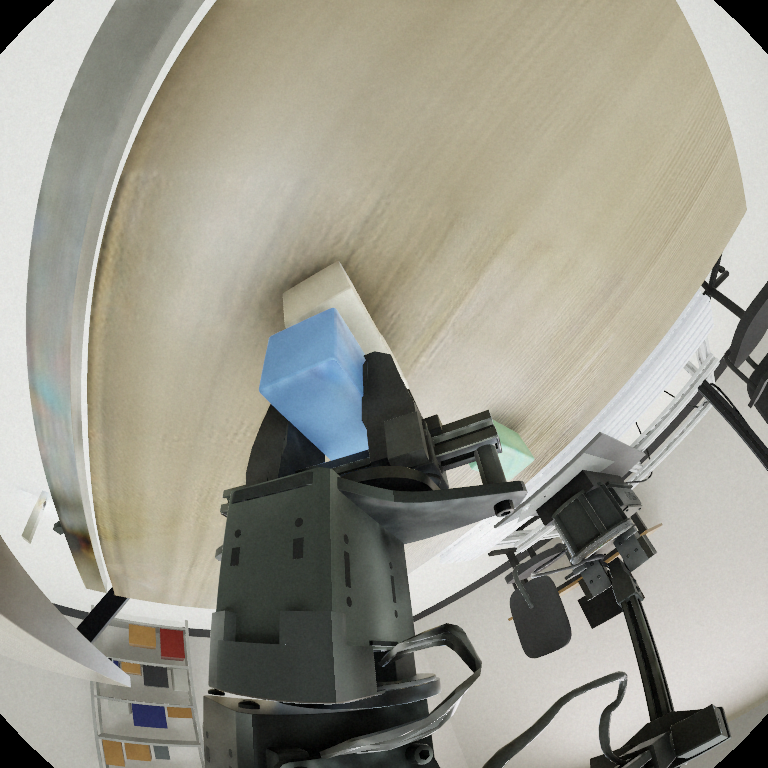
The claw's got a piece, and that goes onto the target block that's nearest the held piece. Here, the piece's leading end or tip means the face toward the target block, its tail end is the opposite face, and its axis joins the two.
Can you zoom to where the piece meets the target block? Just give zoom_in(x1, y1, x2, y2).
zoom_in(200, 210, 490, 500)
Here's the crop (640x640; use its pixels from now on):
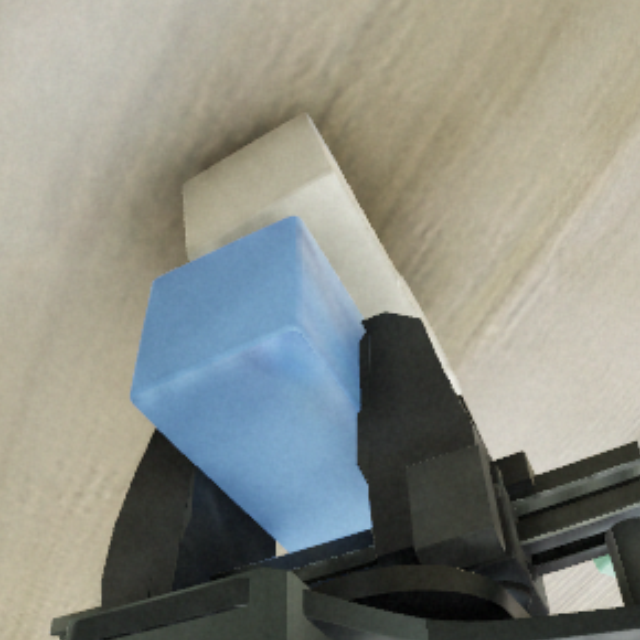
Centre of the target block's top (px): (340, 333)
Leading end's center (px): (306, 361)
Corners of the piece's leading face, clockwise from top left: (149, 278), (297, 208), (436, 428), (314, 471)
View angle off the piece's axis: 44°
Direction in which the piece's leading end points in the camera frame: [-0.11, -0.72, 0.69]
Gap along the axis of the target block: 4 mm
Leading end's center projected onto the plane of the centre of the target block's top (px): (302, 346)
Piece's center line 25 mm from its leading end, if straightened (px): (333, 456)
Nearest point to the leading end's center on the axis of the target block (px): (345, 347)
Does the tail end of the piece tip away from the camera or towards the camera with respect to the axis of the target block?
Away
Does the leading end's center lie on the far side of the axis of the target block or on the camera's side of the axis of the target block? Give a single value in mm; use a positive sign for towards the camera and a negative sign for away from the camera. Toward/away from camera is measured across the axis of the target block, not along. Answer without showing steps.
0
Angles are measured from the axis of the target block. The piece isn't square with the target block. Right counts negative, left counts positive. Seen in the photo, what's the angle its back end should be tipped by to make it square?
-10°
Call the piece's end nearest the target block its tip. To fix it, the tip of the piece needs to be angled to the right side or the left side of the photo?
It needs to be angled to the left side.
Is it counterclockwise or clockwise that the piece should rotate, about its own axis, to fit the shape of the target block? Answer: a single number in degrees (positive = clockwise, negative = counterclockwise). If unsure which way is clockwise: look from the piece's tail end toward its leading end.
0
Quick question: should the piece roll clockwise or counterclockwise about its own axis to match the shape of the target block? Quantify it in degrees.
0°
